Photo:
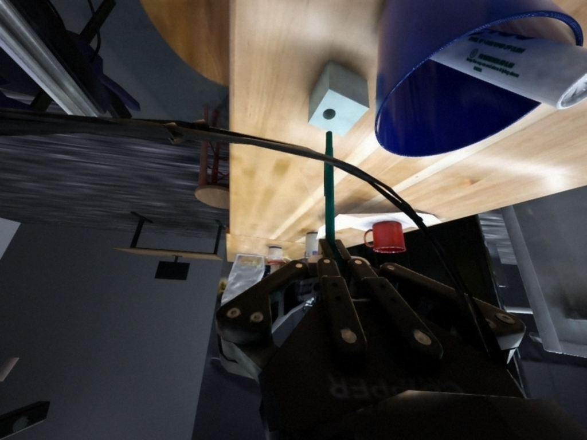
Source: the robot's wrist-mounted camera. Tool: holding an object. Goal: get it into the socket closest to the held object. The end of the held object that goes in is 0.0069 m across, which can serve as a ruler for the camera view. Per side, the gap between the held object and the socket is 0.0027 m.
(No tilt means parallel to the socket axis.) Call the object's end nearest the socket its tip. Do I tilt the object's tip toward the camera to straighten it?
No.
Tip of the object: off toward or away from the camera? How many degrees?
Toward, 10°
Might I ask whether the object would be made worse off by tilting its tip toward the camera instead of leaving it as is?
Yes
